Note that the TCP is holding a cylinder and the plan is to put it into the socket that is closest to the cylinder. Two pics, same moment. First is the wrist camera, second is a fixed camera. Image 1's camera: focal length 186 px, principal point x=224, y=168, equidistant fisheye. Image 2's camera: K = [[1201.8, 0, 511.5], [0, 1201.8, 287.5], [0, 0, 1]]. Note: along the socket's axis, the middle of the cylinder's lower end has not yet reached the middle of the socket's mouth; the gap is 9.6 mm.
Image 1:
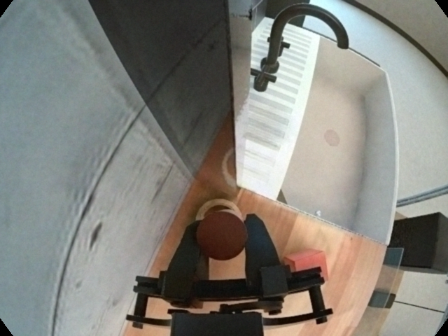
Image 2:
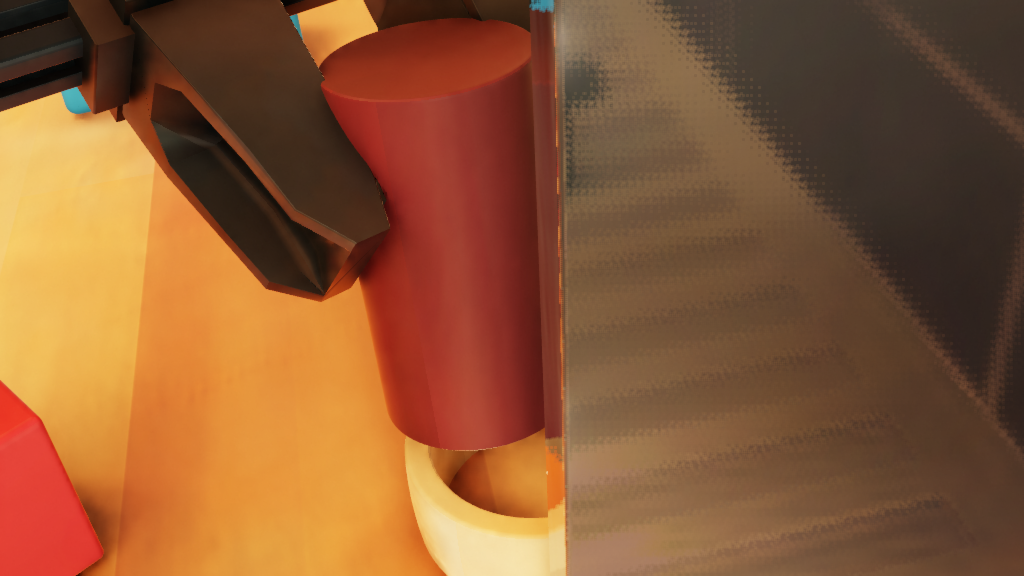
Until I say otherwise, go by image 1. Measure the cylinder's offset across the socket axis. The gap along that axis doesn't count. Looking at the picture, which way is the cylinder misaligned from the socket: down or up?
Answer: Down
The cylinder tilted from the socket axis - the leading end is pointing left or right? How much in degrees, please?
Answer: right, 3.1°
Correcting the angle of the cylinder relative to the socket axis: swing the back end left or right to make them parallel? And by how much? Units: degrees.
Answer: right, 3.1°
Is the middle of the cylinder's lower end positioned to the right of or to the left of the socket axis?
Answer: right
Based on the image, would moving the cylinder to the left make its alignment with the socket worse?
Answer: No
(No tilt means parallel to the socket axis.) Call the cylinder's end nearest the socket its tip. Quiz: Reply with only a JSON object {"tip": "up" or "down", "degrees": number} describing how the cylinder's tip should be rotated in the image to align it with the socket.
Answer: {"tip": "down", "degrees": 6.4}
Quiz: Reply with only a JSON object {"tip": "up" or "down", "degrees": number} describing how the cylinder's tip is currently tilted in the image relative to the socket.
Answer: {"tip": "up", "degrees": 6.4}
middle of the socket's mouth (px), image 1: x=219, y=221
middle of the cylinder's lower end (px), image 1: x=227, y=226
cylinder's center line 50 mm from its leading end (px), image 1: x=221, y=236
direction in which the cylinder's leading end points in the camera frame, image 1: [0.07, 0.20, 0.98]
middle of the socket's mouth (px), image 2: x=539, y=430
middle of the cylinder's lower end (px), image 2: x=480, y=391
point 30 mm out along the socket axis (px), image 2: x=520, y=271
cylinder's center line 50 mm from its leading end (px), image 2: x=427, y=61
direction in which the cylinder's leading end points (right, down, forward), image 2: [0.12, 0.85, 0.52]
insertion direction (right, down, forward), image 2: [0.10, 0.78, 0.62]
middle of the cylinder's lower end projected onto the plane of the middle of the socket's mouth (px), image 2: x=488, y=438
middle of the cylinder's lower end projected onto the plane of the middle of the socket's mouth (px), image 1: x=227, y=226
